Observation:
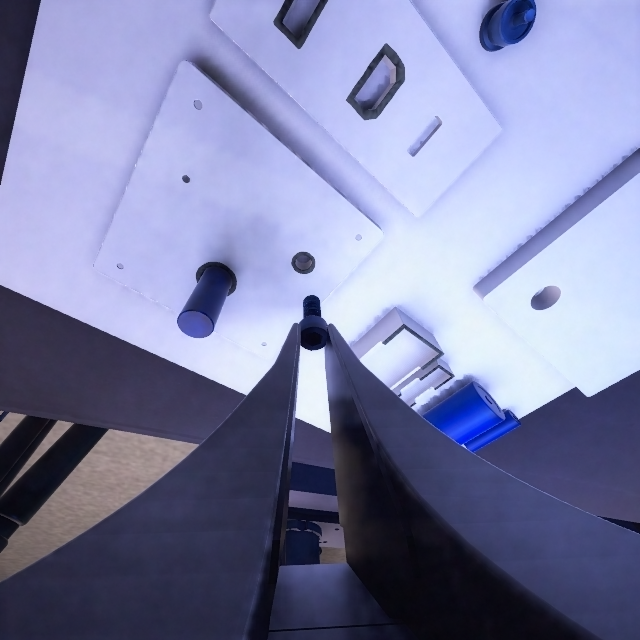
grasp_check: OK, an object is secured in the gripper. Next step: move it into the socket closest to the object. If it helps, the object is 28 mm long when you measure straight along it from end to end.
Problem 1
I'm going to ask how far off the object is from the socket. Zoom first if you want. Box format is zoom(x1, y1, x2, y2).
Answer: zoom(210, 220, 350, 360)
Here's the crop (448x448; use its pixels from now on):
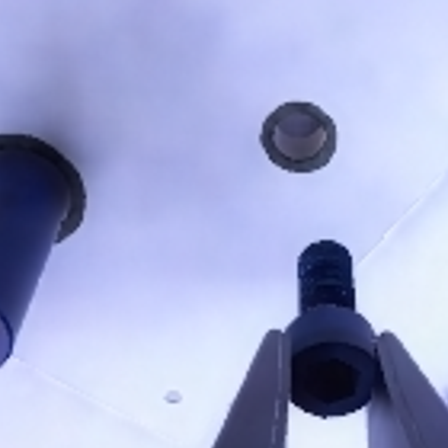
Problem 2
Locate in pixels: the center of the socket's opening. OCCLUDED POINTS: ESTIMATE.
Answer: (299, 138)
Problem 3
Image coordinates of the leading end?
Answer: (325, 260)
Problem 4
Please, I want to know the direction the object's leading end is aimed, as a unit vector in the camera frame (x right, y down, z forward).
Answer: [-0.05, -0.59, 0.81]
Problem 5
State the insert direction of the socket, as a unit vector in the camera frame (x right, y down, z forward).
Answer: [-0.05, -0.57, 0.82]
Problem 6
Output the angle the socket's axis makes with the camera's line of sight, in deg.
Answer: 24.5
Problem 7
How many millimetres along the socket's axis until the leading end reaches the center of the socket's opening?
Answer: 30.9 mm
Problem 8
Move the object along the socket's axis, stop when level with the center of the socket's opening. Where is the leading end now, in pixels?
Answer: (319, 167)
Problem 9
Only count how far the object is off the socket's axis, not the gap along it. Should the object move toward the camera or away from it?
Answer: toward
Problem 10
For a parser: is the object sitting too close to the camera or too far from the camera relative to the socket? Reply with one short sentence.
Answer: It is too far from the camera.
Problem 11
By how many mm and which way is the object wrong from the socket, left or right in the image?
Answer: 3.3 mm right
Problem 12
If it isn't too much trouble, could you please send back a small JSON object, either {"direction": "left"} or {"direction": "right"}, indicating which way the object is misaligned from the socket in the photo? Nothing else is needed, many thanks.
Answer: {"direction": "right"}
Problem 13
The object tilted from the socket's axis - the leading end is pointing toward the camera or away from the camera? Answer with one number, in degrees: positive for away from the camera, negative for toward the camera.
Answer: -0.8
